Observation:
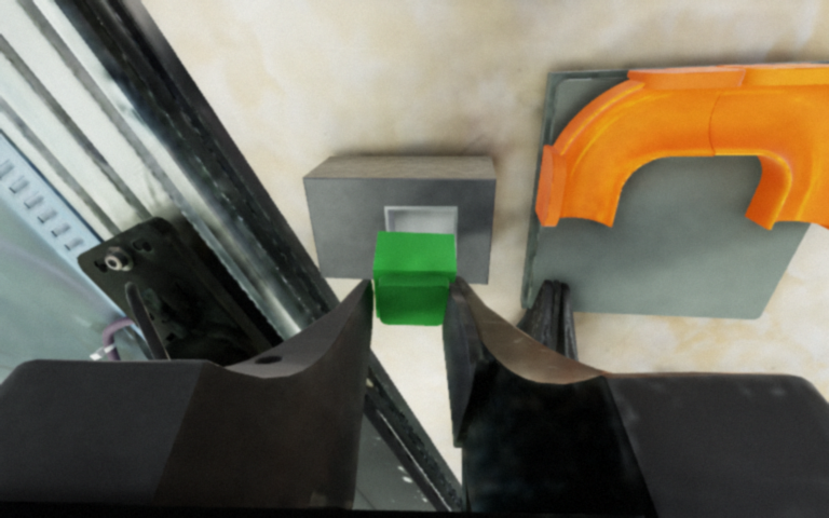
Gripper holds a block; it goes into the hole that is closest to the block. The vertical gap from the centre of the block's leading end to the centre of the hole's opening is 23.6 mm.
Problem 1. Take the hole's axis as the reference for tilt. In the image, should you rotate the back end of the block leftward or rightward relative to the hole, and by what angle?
Leftward, 10.2°

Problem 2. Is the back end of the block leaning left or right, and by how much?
Right, 10.2°

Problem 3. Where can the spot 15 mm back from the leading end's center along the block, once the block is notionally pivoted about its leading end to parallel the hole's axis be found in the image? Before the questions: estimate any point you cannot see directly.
(409, 277)

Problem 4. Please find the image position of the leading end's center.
(414, 258)

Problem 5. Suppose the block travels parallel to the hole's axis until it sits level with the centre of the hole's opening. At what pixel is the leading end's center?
(420, 233)

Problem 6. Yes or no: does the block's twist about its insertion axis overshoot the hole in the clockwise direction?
Yes

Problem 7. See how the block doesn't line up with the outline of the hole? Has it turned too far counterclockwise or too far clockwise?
clockwise

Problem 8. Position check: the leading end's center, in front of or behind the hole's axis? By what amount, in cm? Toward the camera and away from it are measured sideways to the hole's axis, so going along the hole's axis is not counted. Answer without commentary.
0.38 cm in front

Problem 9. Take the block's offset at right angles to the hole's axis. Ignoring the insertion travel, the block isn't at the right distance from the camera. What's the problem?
It's too close to the camera.

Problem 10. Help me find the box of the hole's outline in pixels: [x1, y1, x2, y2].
[387, 208, 454, 271]

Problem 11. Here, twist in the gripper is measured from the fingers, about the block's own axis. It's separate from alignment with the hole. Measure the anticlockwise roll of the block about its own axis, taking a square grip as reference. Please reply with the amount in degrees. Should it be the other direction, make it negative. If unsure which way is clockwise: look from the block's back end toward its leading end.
-3.0

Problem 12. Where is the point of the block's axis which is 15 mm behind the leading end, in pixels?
(414, 287)

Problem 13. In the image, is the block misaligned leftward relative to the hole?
Yes

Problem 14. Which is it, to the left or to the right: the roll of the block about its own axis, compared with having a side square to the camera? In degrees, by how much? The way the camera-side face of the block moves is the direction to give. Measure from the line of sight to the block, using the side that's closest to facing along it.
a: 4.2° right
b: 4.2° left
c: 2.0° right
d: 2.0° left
c

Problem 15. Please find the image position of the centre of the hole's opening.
(421, 241)

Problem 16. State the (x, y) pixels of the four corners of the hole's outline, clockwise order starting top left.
(387, 208), (454, 209), (452, 271), (392, 269)

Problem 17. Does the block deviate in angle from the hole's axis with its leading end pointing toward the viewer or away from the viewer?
Toward

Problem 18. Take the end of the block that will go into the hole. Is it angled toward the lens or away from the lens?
Toward the lens
